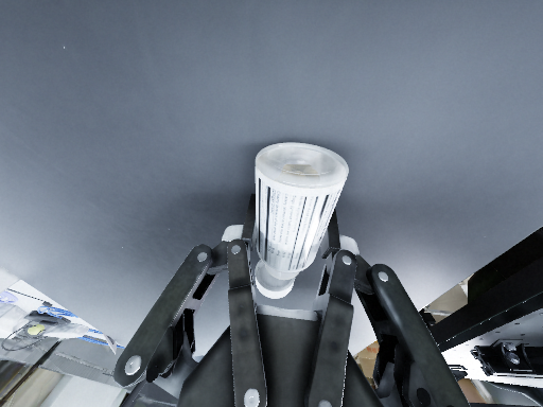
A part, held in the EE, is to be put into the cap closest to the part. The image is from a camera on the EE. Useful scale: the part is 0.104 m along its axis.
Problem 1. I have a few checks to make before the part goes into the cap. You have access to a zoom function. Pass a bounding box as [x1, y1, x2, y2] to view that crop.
[120, 130, 350, 360]
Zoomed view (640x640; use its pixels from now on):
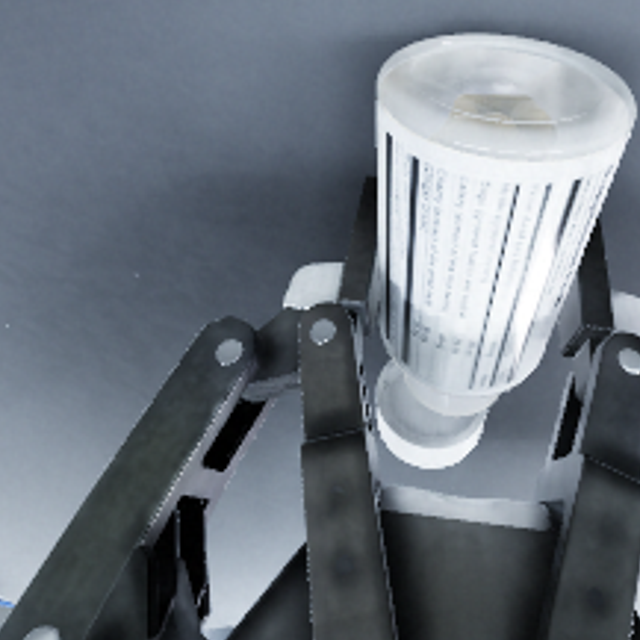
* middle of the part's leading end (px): (453, 365)
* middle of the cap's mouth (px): (432, 391)
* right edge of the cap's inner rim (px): (481, 400)
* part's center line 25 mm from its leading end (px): (461, 321)
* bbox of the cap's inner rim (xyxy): [382, 349, 481, 441]
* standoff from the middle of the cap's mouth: 14.0 mm
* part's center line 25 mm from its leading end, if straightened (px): (461, 316)
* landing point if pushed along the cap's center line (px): (449, 388)
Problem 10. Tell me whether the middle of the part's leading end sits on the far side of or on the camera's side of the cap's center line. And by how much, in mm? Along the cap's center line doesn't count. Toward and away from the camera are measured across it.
2.3 mm to the far side
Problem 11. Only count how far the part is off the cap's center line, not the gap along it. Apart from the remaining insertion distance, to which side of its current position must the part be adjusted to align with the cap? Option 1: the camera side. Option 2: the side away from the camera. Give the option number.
1
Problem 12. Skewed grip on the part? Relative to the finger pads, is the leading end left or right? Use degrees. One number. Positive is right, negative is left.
-1
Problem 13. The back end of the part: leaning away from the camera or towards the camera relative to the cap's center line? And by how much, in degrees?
4° towards
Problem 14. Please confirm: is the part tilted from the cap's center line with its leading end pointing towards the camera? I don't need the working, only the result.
no
